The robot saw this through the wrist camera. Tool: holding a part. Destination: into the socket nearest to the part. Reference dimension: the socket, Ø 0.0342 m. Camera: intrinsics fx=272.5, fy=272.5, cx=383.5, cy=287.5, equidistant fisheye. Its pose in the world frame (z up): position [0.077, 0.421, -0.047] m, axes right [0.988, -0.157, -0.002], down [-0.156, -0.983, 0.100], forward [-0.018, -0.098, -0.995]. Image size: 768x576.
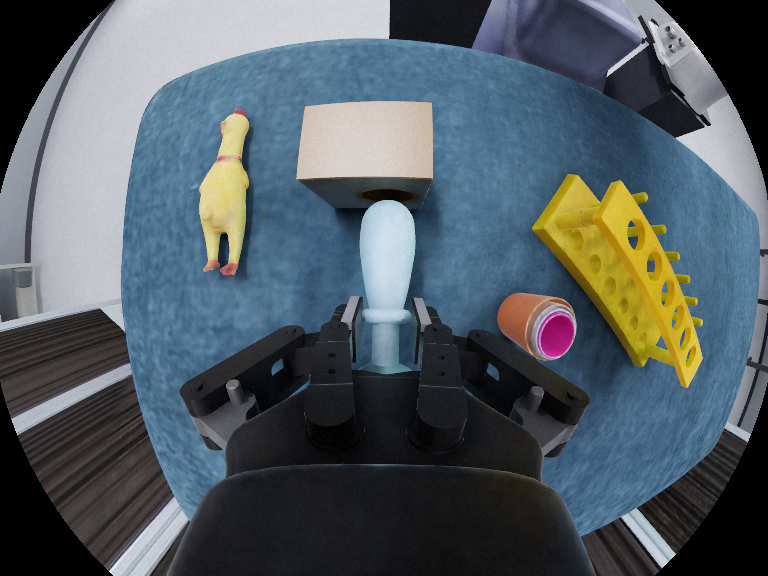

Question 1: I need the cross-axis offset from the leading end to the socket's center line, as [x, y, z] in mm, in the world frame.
[-0.3, 0.1, -11.8]

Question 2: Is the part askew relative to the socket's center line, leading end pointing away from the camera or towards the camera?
Away

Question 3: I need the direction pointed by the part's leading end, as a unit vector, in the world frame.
[0.17, 0.96, -0.20]
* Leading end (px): (388, 202)
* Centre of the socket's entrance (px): (387, 196)
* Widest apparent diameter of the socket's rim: 54 px
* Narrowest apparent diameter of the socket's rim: 13 px
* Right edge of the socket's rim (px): (414, 197)
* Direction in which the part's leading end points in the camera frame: [0.02, -0.99, 0.11]
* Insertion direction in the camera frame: [0.03, -0.99, -0.10]
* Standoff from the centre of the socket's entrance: 6.7 mm
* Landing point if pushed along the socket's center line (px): (388, 191)
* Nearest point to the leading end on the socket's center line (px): (387, 206)
